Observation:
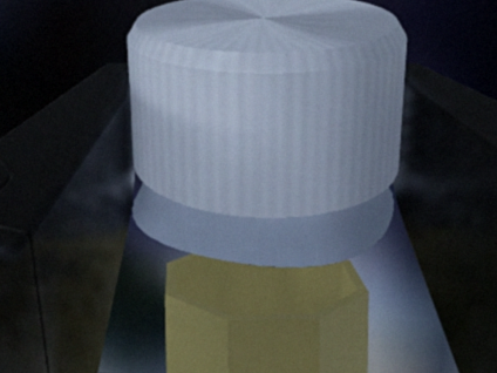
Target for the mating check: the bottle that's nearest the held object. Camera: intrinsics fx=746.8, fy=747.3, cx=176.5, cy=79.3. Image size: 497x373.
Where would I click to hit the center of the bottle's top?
(262, 276)
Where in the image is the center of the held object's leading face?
(263, 197)
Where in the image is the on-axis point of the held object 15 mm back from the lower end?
(263, 98)
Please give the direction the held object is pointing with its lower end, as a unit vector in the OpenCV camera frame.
[0.03, 0.95, 0.30]
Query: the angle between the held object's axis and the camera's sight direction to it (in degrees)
63°
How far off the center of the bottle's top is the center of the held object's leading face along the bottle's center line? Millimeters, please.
13.4 mm
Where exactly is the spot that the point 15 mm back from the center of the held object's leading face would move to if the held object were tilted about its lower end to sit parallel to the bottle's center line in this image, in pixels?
(262, 94)
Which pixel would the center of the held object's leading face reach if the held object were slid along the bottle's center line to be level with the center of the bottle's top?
(263, 286)
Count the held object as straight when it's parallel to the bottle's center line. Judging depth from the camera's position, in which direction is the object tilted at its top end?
Toward the camera's position
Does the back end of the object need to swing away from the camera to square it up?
Yes
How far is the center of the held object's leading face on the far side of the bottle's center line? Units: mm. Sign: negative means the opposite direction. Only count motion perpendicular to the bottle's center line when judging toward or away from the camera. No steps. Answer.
-3.6
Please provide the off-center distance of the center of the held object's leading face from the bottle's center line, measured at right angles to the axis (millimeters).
3.6 mm
